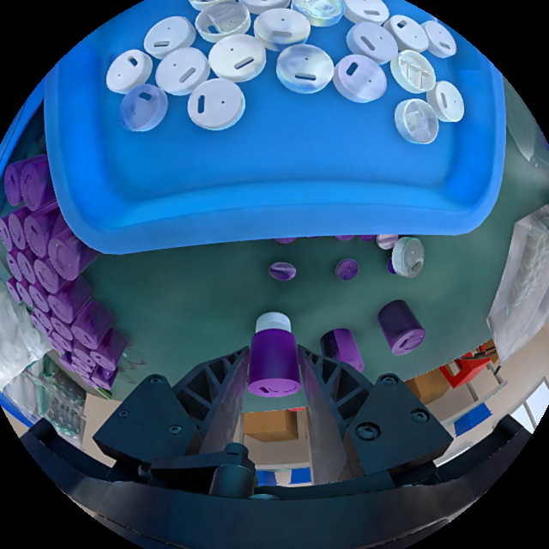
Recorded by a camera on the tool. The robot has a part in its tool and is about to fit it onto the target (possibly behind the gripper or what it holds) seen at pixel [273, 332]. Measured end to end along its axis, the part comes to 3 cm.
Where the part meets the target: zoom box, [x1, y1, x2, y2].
[190, 280, 320, 410]
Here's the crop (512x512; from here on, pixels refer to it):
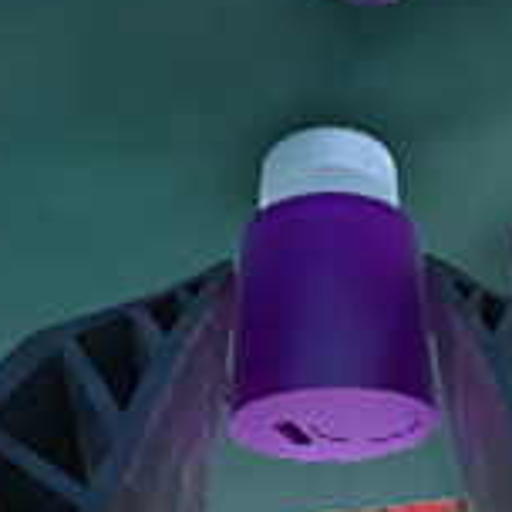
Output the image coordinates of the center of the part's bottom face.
(328, 245)
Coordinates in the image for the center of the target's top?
(329, 208)
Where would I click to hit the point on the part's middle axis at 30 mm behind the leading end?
(334, 428)
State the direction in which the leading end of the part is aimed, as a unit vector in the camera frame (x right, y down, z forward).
[-0.03, -0.61, 0.79]
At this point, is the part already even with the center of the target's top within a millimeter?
No
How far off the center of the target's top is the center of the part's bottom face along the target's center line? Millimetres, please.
11.8 mm
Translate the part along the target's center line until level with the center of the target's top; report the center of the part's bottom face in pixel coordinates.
(327, 187)
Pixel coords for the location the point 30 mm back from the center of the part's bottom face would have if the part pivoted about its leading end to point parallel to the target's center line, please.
(333, 422)
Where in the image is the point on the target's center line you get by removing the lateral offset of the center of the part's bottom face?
(331, 265)
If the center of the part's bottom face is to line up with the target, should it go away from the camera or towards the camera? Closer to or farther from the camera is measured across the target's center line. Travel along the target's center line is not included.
Away
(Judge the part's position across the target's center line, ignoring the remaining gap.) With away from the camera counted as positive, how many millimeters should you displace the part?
5.1 mm
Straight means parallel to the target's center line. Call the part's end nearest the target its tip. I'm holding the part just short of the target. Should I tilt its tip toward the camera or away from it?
Away from the camera.
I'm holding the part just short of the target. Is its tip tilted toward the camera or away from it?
Toward the camera.
